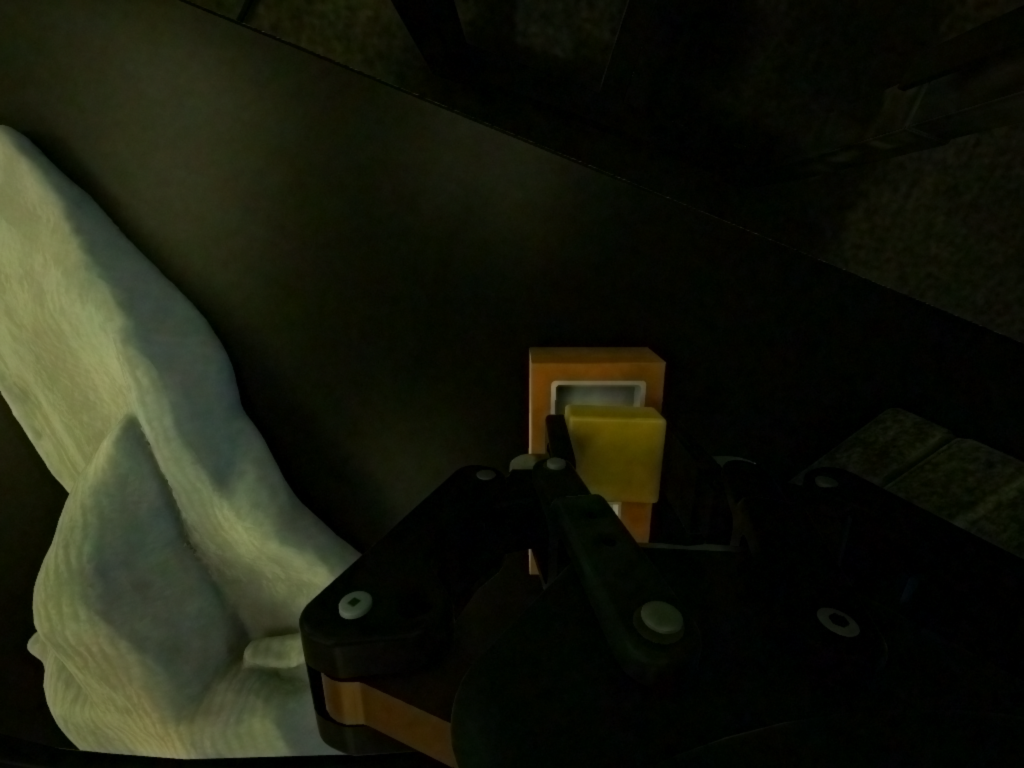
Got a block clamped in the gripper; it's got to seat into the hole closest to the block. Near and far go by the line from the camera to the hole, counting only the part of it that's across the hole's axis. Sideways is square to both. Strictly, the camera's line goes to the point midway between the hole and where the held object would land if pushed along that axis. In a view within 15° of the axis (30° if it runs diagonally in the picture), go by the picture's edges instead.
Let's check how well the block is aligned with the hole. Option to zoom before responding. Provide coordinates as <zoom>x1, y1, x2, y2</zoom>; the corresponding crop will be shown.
<zoom>530, 390, 680, 540</zoom>
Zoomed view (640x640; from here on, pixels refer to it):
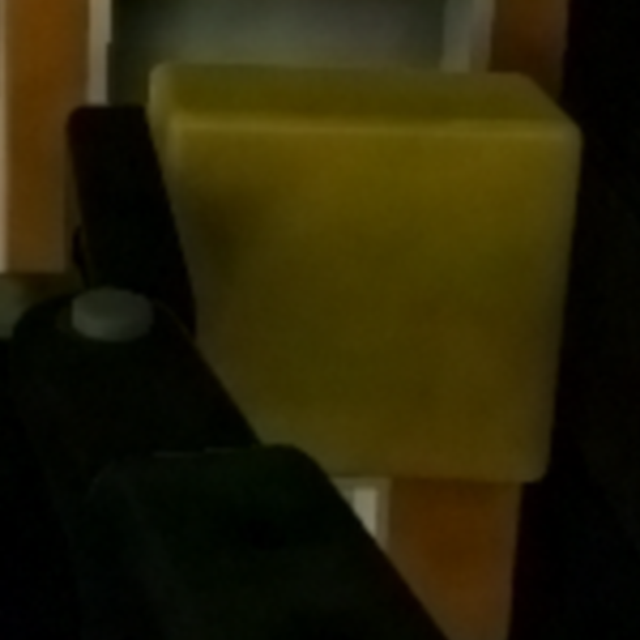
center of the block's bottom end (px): (327,232)
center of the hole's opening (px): (284,137)
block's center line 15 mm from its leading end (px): (360,299)
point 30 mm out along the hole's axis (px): (346,279)
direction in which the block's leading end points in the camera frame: [0.02, -0.22, 0.97]
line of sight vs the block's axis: 22°
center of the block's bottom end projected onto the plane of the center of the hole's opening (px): (293,153)
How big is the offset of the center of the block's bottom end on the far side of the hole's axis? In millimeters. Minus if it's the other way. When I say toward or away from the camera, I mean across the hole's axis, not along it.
1.8
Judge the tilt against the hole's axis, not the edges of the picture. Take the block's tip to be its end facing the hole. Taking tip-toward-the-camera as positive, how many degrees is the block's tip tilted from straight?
-4 degrees
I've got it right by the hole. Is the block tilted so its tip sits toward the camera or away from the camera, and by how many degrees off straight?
Tip away from the camera, 4°
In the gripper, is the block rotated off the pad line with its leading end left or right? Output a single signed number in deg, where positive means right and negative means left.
0
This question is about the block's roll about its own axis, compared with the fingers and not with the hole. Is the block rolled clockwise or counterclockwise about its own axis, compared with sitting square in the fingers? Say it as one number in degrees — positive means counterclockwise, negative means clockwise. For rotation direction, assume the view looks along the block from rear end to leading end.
-1
